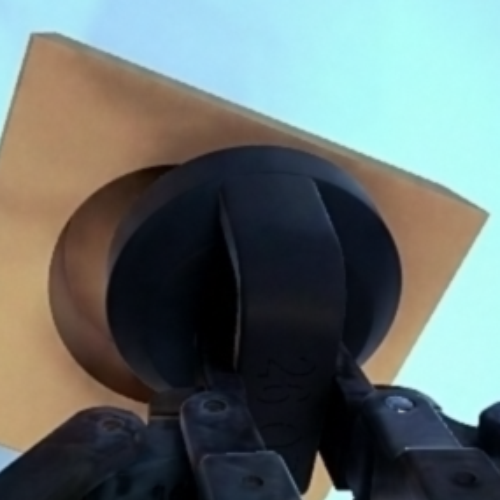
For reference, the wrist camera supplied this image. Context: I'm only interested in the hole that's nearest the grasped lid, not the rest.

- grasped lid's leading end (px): (244, 274)
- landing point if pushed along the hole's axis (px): (241, 261)
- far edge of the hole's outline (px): (190, 406)
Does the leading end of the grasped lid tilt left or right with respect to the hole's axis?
left
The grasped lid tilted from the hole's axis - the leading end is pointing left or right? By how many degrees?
left, 2 degrees
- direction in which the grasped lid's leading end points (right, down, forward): [-0.02, -0.60, 0.80]
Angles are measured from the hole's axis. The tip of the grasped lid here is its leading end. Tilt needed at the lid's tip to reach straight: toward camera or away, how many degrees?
Away, 16°
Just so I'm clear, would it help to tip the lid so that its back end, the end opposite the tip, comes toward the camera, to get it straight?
Yes
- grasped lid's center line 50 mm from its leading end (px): (276, 404)
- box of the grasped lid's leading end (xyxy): [105, 144, 385, 378]
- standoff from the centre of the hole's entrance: 12.2 mm
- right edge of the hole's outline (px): (306, 279)
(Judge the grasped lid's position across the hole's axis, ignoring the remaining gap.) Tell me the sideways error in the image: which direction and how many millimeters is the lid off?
Right, 19.7 mm
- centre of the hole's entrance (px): (176, 293)
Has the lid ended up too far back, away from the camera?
No
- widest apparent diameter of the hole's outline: 258 px
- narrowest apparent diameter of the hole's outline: 242 px
